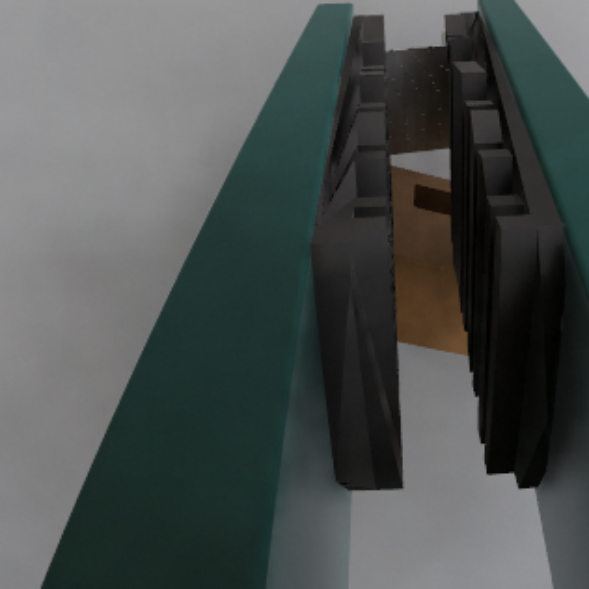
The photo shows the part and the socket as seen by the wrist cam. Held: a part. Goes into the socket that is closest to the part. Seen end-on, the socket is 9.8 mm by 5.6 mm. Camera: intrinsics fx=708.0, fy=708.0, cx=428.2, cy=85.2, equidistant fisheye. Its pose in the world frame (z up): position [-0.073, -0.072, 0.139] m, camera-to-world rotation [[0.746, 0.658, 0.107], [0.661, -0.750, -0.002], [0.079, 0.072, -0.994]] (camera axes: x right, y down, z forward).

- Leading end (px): x=414, y=142
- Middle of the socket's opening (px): x=450, y=203
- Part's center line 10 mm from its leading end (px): x=411, y=68
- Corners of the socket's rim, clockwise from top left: x=414, y=183, x=484, y=200, x=486, y=224, x=413, y=206
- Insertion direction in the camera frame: [-0.27, 0.88, 0.39]
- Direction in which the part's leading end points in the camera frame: [0.02, 0.91, 0.42]
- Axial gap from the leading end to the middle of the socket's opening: 8 mm
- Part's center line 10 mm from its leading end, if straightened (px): x=436, y=71
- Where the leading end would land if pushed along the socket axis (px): x=398, y=194

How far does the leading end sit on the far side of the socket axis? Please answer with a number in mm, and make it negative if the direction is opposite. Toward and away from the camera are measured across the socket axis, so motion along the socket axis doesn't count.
-2

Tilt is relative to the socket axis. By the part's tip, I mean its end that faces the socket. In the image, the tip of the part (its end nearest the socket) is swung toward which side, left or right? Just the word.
right

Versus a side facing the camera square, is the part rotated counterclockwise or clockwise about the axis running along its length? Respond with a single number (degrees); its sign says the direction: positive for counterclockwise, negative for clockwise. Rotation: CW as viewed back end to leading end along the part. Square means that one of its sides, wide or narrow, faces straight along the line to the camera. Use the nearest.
9.5

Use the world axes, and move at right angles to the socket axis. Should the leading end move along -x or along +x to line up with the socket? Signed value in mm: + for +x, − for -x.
6

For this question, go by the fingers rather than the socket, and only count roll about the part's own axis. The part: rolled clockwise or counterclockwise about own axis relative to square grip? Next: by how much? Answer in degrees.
8.8° counterclockwise

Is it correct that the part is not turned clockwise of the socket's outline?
Yes

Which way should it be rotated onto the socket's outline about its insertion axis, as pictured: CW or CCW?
CW

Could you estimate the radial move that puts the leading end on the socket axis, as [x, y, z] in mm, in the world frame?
[6.2, 3.4, -0.7]

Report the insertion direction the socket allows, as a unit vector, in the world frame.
[0.42, -0.84, -0.35]
